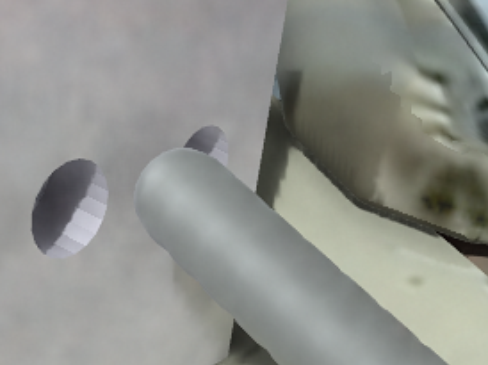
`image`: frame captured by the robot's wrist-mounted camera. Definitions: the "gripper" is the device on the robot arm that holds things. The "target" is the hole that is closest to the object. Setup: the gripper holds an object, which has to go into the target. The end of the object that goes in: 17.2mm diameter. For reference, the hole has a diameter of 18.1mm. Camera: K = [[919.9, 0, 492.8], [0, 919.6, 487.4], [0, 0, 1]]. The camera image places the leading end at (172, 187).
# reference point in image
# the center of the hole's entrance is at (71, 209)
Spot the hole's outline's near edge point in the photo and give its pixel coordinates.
(37, 194)
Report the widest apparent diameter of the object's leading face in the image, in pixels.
93 px
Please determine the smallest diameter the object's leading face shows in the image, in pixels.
77 px
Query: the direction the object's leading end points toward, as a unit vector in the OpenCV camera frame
[-0.67, -0.63, 0.39]
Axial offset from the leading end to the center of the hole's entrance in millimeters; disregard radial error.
15.6 mm
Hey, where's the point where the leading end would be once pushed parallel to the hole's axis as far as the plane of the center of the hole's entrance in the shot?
(98, 150)
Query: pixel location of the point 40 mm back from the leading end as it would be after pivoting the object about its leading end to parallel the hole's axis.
(373, 288)
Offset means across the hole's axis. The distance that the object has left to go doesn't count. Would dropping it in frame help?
Yes
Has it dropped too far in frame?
No
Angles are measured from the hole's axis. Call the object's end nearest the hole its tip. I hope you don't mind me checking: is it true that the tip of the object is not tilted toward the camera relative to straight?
Yes
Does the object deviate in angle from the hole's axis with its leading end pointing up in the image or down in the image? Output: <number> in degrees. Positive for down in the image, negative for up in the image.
-13
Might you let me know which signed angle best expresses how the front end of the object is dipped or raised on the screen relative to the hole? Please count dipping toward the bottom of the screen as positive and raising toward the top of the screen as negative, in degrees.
-13°
